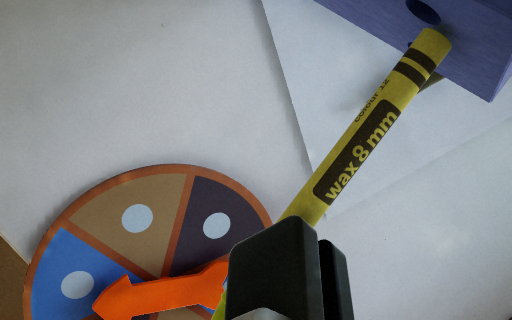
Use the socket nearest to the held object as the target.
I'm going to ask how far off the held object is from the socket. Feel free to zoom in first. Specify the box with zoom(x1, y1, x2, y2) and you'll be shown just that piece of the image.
zoom(310, 0, 500, 190)
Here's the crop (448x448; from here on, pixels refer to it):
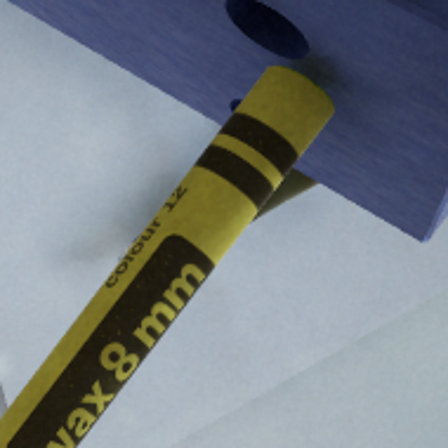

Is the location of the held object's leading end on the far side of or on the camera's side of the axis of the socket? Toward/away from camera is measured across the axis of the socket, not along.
far side

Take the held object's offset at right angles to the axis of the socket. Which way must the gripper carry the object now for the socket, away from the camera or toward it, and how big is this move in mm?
Toward the camera, 2.2 mm.

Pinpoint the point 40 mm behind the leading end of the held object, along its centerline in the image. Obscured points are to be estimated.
(61, 402)

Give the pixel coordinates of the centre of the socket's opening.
(266, 28)

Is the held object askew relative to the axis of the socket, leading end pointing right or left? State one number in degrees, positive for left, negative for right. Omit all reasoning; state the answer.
-1.0

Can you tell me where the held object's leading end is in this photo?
(302, 88)

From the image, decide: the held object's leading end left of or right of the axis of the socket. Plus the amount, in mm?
right, 6.4 mm

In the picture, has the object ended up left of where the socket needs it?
No

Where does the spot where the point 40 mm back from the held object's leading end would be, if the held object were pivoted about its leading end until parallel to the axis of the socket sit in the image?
(67, 406)

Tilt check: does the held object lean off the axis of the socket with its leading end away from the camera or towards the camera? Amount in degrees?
towards, 2.1°

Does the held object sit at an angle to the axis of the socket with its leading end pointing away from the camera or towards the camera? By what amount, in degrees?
towards, 2.1°

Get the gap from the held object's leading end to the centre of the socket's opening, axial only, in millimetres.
2.2 mm

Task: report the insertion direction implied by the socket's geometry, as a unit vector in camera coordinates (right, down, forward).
[0.59, -0.81, -0.03]
